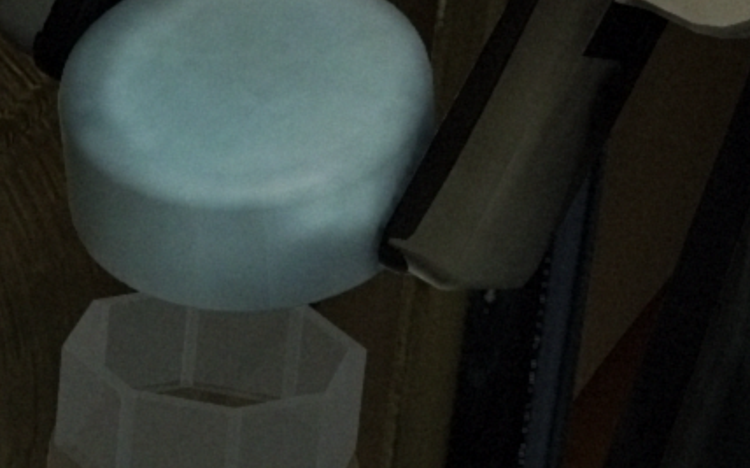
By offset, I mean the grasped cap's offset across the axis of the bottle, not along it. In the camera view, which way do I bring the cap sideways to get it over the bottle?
To the left
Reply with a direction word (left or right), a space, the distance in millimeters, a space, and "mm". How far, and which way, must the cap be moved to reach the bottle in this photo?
left 1.6 mm
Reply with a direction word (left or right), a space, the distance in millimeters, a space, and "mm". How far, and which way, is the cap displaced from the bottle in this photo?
right 1.6 mm
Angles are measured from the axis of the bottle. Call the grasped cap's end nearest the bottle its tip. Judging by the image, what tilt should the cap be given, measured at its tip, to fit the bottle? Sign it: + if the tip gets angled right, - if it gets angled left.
-8.5°
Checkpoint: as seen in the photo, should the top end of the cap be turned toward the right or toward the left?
right
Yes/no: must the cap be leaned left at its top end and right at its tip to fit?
no
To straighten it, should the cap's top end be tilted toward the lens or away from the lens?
Away from the lens, 17.4 degrees.
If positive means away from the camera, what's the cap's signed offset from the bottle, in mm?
+11.7 mm
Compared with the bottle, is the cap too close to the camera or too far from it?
Too far
